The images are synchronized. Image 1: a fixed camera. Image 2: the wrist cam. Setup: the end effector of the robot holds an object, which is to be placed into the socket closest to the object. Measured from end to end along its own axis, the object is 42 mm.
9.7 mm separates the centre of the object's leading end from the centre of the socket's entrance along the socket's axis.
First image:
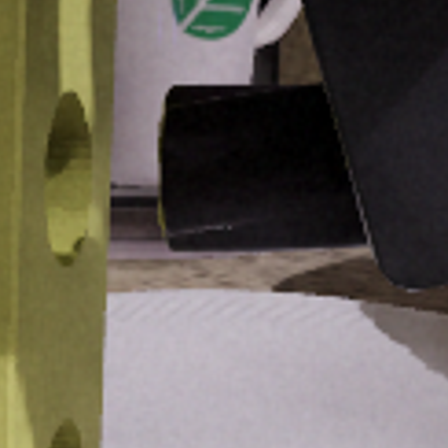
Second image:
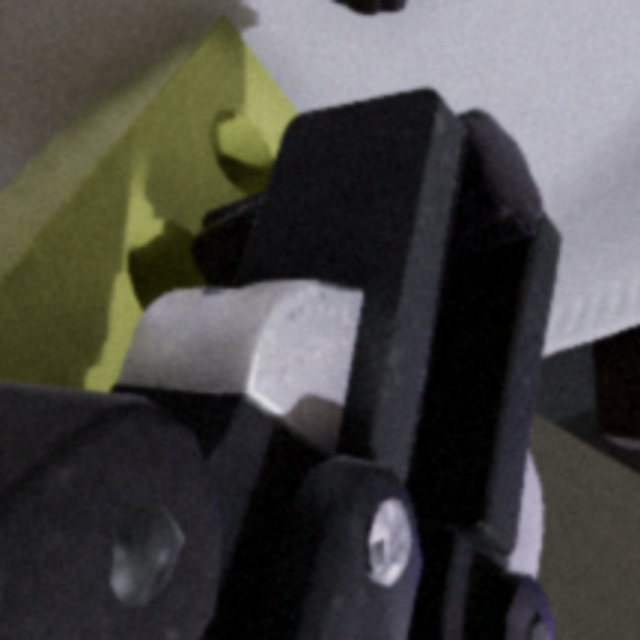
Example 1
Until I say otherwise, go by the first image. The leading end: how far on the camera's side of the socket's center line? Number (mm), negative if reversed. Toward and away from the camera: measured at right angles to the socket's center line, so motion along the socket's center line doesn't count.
1

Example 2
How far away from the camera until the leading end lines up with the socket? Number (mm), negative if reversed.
1

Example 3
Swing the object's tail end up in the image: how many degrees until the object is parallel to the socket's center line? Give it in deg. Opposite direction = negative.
-3

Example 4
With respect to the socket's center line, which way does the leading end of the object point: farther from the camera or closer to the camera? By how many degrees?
Farther, 3 deg

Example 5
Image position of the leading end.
[160, 170]

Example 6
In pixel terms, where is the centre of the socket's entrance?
[71, 181]

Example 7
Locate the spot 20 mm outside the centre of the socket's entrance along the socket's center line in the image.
[263, 186]

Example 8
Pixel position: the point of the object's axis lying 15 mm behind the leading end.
[313, 166]

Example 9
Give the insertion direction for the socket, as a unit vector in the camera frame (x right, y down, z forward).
[-0.98, -0.05, 0.18]

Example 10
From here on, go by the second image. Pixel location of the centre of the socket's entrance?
[175, 275]

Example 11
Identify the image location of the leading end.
[227, 264]

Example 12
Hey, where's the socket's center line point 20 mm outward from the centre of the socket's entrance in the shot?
[282, 224]

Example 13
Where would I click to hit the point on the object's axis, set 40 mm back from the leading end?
[495, 166]

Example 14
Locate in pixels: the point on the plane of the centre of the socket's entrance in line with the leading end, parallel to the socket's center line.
[178, 287]

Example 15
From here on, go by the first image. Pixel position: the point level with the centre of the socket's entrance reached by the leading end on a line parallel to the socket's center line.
[68, 168]

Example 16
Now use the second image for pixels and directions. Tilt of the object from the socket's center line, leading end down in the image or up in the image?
Up

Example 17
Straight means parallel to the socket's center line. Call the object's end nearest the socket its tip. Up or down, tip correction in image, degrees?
Down 4°
